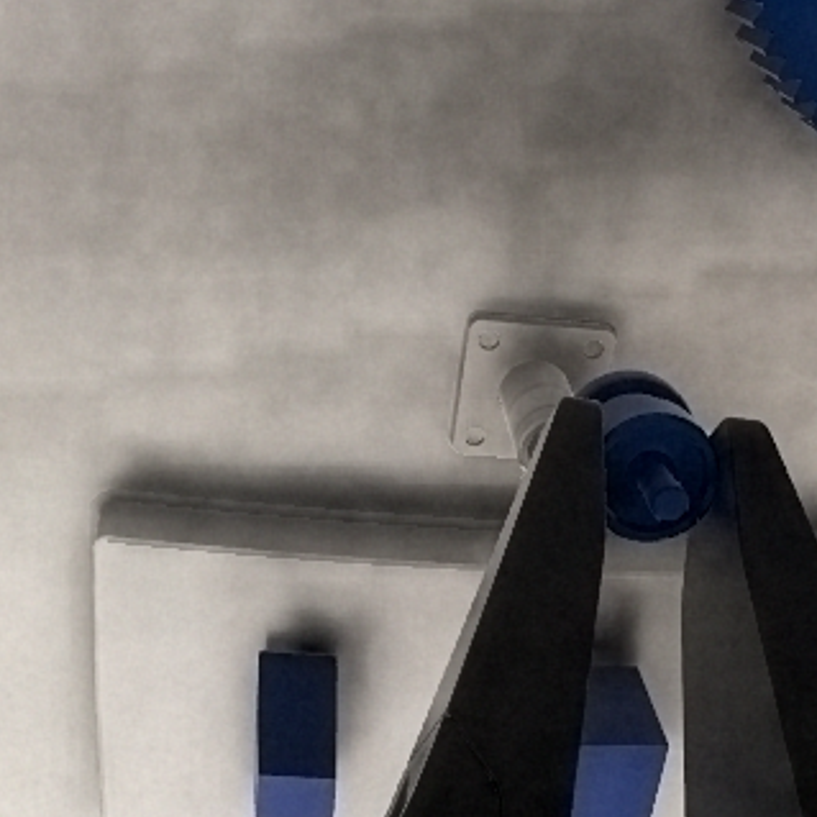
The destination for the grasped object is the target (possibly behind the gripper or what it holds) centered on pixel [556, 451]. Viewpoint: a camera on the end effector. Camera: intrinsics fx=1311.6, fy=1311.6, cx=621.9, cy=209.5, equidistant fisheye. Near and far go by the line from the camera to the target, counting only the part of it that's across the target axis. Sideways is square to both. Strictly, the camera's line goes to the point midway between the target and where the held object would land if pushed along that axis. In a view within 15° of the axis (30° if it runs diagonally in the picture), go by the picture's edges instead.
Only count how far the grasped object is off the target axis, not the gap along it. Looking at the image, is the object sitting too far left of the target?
No

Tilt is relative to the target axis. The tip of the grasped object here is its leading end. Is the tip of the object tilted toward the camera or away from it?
away

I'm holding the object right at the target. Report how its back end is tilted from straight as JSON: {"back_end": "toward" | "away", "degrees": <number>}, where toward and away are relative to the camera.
{"back_end": "toward", "degrees": 9}

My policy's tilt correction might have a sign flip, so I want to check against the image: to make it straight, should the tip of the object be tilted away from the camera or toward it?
The tip should be tilted toward the camera.
